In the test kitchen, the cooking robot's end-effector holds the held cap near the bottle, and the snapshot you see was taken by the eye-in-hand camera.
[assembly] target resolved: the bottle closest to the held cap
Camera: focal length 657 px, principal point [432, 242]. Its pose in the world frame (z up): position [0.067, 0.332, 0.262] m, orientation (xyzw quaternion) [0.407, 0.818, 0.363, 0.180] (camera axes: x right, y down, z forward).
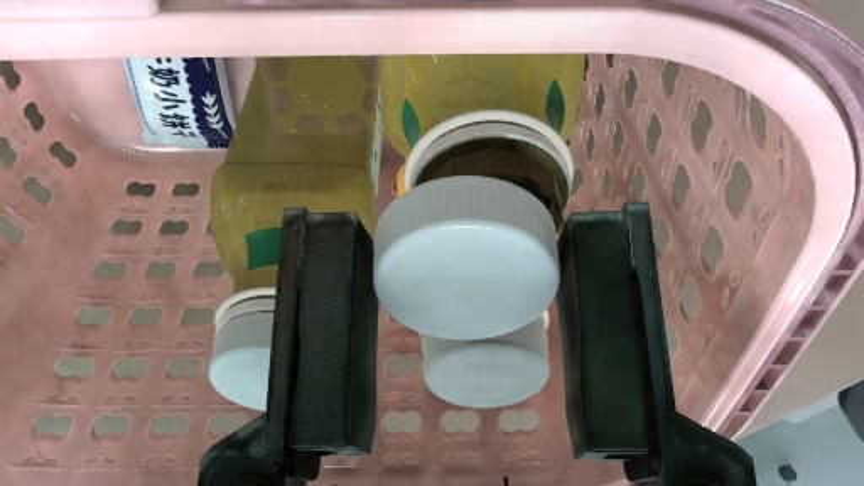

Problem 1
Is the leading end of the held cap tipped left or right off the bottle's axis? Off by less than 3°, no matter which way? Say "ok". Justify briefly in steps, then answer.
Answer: Leading end at [464, 242]
10 mm back along its center line: [465, 278]
If it were straight, that would be at [466, 278]
The difference has a component of 0.3 px left
At about 4.88 px/mm, that's 0.3 / 4.88 = 0.1 mm
Its back end leans asin(0.1 / 10) = 1° that way, so its leading end points right
So: ok
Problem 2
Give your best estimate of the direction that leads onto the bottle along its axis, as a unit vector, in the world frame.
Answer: [0.00, 0.00, -1.00]
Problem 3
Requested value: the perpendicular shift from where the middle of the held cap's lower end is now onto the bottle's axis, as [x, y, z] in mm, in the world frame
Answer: [0.8, 9.6, 0.0]
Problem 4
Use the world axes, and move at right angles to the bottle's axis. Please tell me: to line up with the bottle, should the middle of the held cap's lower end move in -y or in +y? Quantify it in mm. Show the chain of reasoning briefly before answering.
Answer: Move right ≈ 6.4 mm, along [-0.68, 0.73, 0.00]
Move away from the camera ≈ 7.1 mm, along [0.73, 0.68, 0.00]
y: 6.4 × 0.73 + 7.1 × 0.68 = 9.5 mm
So: 9.5 mm +y
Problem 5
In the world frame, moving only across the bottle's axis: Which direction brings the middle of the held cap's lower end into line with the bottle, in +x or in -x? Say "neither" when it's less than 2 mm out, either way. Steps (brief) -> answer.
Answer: Move right ≈ 6.4 mm, along [-0.68, 0.73, 0.00]
Move away from the camera ≈ 7.1 mm, along [0.73, 0.68, 0.00]
x: 6.4 × -0.68 + 7.1 × 0.73 = 0.8 mm
So: neither
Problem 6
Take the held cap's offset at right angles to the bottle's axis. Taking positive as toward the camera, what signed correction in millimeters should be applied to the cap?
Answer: -7.1 mm
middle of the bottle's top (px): [492, 225]
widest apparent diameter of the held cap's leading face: 182 px
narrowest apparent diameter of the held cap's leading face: 123 px
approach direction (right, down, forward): [0.00, -0.74, 0.67]
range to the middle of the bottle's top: 15.5 cm
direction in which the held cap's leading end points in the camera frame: [0.01, -0.73, 0.68]
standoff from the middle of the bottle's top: 11.1 mm
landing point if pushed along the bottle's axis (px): [462, 206]
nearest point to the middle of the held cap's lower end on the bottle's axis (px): [495, 262]
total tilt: 1°
